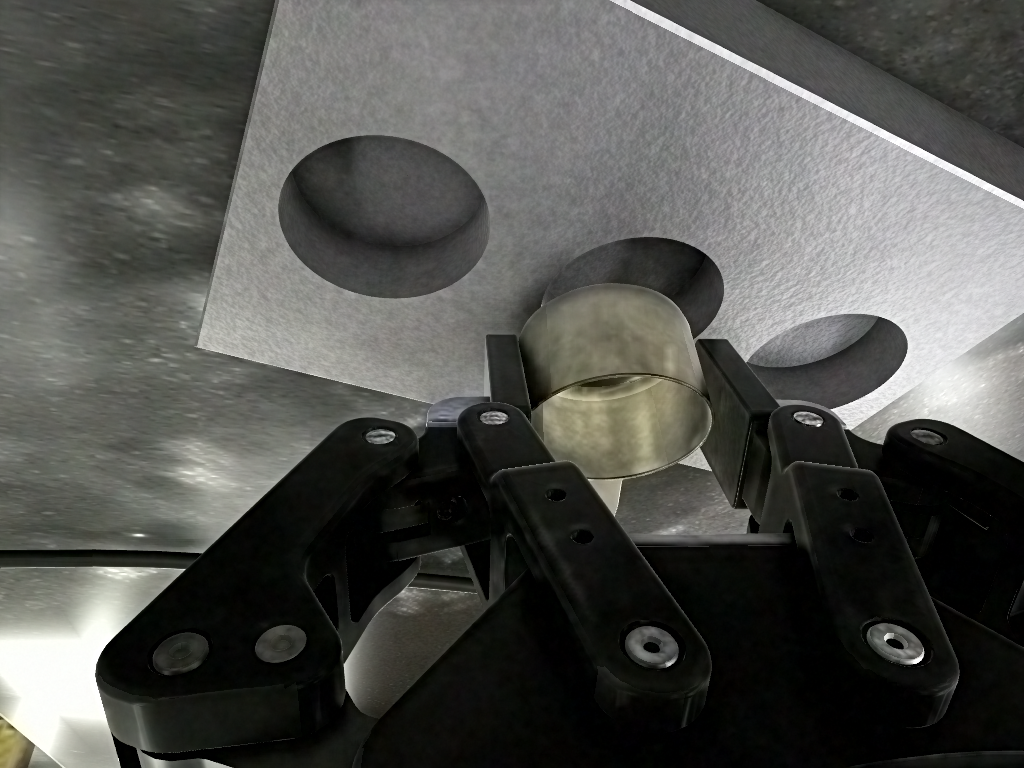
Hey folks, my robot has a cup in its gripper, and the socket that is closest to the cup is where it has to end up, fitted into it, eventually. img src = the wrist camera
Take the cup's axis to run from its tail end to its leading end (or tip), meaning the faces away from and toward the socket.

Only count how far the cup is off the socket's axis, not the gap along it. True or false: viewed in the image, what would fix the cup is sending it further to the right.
True

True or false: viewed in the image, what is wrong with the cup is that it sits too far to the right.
False

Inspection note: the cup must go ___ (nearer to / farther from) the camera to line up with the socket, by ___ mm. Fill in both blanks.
Nearer to, 3.8 mm

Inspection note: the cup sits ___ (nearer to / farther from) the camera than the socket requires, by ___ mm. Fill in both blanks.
Farther from, 3.8 mm
